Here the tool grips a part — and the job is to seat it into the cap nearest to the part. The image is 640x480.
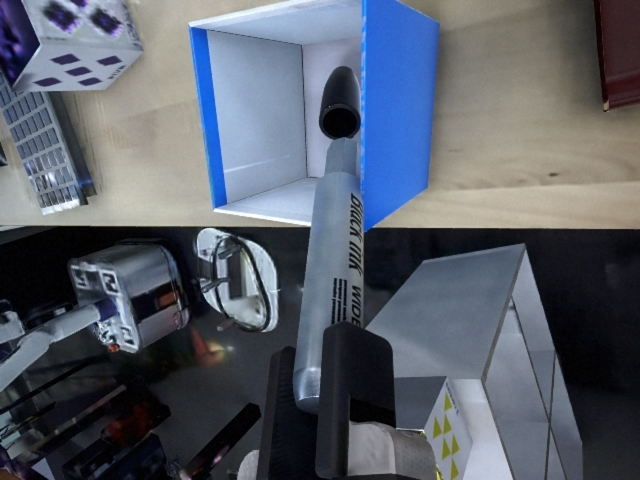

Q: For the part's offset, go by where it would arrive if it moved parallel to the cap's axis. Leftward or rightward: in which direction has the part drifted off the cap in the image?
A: Rightward
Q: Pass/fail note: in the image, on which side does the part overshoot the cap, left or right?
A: Right
